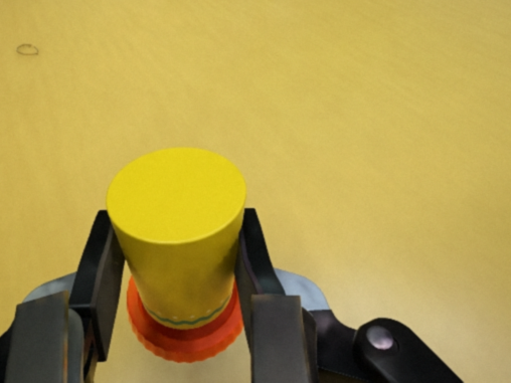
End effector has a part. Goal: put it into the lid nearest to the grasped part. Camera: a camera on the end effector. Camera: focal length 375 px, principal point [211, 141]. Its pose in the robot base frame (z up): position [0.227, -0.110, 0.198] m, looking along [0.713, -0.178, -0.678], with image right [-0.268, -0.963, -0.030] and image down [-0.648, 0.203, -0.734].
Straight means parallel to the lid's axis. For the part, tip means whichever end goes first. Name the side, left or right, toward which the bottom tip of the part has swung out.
left
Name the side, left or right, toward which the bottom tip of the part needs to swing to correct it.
right
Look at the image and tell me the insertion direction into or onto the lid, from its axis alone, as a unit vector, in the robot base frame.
[0.00, 0.00, -1.00]
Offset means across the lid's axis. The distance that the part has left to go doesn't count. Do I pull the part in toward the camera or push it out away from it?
Push it out away from the camera, 2.6 mm.
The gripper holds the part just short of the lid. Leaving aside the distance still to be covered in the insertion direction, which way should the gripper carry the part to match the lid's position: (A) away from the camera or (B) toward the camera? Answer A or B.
A
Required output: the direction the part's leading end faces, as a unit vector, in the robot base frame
[-0.12, 0.04, -0.99]
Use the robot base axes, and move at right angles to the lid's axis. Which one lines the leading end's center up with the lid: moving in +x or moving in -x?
+x
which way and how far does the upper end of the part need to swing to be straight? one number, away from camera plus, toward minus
-7°
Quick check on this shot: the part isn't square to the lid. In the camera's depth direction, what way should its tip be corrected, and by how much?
Away from the camera, 7°
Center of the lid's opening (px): [187, 286]
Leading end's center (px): [186, 284]
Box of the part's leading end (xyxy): [140, 247, 233, 330]
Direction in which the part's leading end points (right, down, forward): [0.03, 0.82, 0.58]
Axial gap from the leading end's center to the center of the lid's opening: 6.9 mm
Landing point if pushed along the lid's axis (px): [188, 293]
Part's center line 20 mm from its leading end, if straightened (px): [182, 256]
